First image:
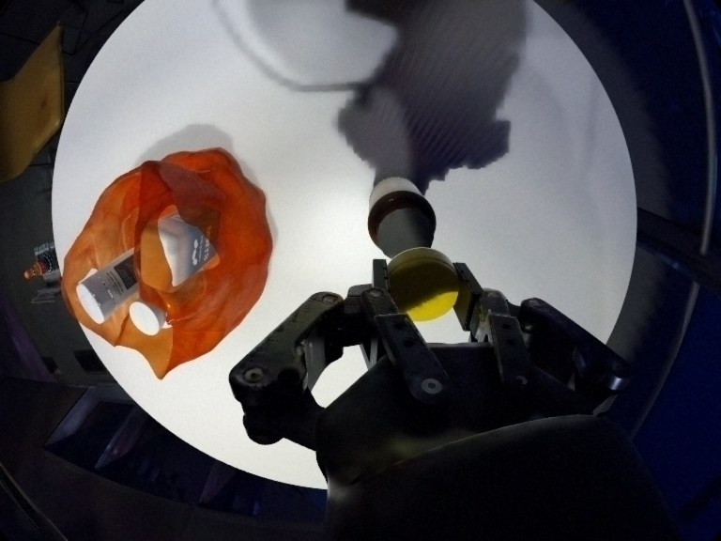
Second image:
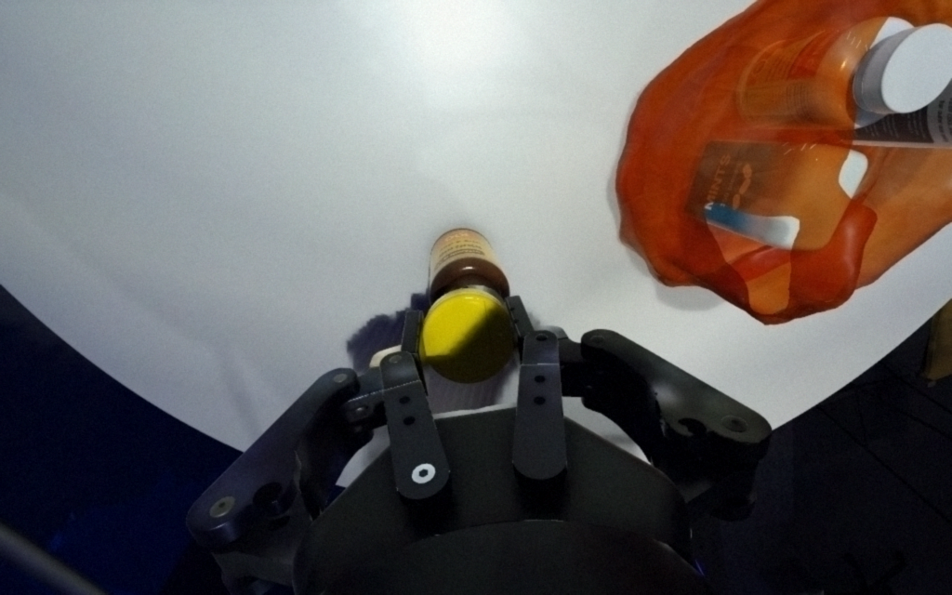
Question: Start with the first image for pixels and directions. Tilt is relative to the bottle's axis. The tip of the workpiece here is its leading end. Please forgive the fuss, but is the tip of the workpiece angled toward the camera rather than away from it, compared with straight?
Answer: Yes
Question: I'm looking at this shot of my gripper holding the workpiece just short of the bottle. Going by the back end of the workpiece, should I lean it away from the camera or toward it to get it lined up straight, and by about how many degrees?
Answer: Toward the camera, 11°
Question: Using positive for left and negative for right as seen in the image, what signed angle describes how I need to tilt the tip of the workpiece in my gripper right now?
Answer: 3°
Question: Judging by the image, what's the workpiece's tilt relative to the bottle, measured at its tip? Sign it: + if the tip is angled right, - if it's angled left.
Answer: 3°
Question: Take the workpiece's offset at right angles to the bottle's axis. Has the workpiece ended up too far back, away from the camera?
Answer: Yes
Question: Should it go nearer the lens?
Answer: Yes
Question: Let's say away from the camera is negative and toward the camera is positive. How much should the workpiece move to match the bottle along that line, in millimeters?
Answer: +12.4 mm
